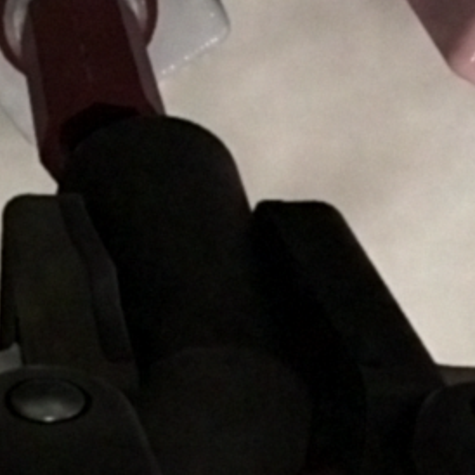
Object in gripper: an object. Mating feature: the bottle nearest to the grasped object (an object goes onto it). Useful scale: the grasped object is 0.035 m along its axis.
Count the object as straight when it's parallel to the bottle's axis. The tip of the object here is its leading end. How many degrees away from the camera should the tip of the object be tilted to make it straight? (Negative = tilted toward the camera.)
3.9°
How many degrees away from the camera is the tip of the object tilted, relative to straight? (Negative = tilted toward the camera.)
-3.9°
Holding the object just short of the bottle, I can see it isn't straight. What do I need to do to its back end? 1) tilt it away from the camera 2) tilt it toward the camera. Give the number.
2
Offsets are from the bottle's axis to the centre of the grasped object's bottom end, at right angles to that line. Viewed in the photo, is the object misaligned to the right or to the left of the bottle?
Right
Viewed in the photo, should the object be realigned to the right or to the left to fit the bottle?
Left
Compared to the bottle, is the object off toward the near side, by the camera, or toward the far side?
Toward the far side, 1.8 mm.
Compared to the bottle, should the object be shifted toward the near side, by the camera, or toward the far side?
Toward the near side, 1.8 mm.
